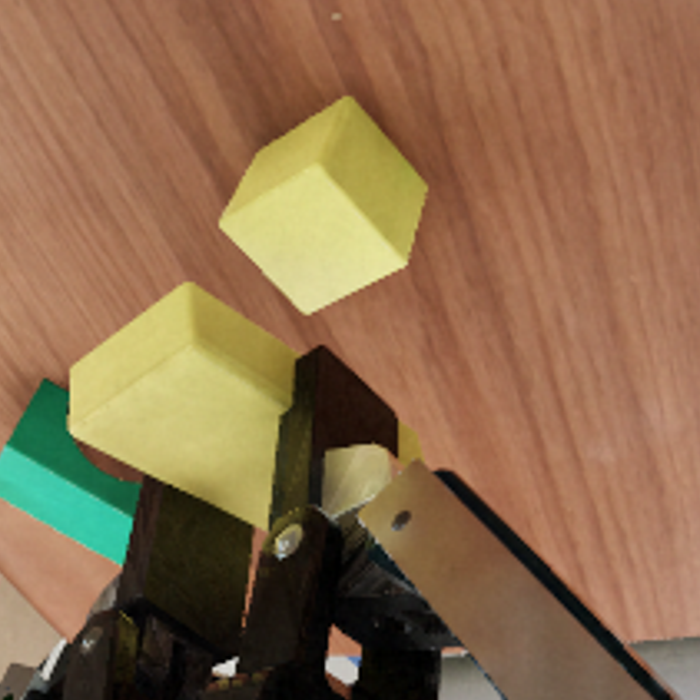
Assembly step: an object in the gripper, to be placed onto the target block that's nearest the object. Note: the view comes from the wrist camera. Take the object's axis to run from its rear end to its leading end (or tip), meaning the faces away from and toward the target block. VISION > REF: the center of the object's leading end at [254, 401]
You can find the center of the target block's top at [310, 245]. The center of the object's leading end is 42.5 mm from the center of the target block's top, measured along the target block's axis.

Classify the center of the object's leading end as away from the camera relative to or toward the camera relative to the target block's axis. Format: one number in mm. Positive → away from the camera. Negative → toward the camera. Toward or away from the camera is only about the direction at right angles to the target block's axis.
+2
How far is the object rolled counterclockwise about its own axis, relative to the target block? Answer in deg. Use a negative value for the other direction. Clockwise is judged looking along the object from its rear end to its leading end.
-1
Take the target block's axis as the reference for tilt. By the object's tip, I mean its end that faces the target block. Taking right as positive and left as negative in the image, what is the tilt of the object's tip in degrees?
-21°
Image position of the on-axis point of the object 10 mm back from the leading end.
[258, 447]
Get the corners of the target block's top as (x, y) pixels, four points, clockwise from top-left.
[214, 224], [317, 161], [408, 268], [303, 320]
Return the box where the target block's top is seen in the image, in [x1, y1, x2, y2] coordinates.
[214, 161, 408, 320]
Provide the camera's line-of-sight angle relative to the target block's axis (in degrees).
39
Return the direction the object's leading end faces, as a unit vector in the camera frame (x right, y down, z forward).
[-0.14, -0.74, 0.66]
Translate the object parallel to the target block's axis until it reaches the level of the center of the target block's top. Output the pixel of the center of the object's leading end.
[311, 255]
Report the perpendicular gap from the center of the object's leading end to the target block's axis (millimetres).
3
